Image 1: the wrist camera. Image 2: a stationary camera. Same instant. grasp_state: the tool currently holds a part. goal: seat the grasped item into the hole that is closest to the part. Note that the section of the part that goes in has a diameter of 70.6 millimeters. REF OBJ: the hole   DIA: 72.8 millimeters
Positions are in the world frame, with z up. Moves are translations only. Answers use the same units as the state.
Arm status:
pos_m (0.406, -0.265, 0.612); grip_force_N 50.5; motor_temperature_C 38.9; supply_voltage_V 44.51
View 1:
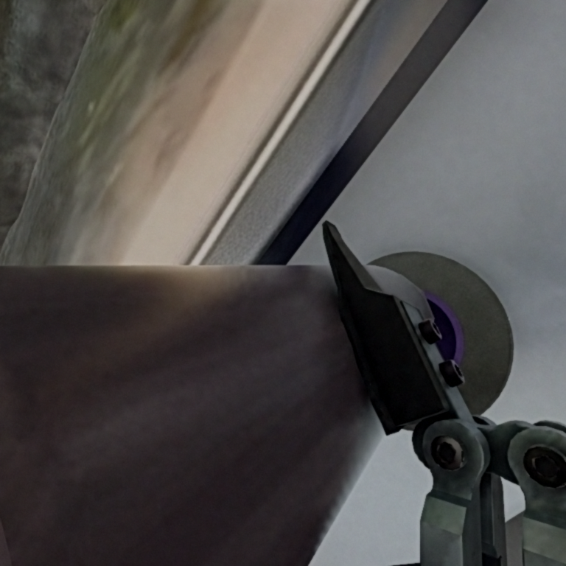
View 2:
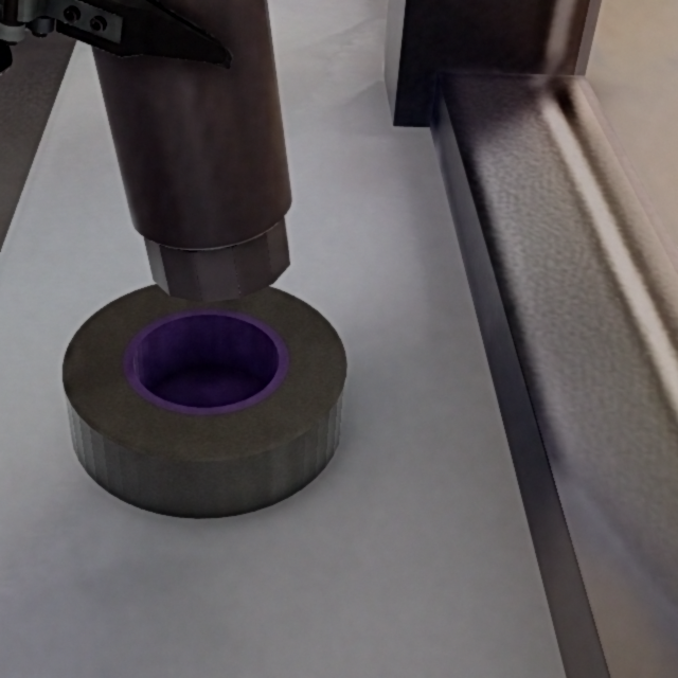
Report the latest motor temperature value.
38.9 C
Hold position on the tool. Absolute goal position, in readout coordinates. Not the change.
(0.406, -0.265, 0.612)
